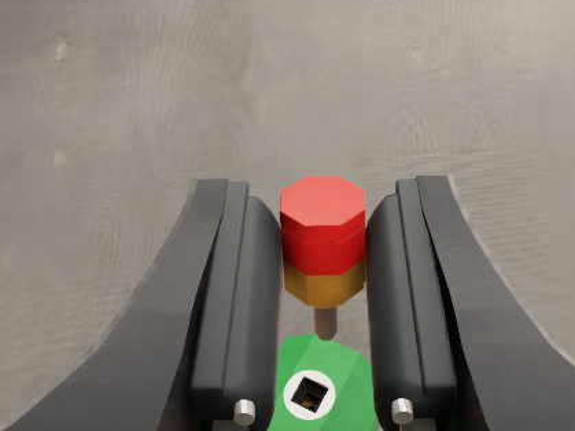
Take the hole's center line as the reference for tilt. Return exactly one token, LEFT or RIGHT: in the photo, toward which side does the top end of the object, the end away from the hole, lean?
RIGHT
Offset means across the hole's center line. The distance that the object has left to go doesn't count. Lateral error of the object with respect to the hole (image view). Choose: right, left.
Right
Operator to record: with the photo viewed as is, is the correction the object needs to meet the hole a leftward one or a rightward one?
Leftward
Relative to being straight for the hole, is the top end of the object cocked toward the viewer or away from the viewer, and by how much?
Away from the viewer, 13°
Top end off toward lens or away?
away
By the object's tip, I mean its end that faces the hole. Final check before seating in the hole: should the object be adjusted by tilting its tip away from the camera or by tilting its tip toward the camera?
It should be adjusted by tilting its tip 13° away from the camera.
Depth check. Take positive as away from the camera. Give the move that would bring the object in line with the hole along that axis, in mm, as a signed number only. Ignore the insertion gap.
+1
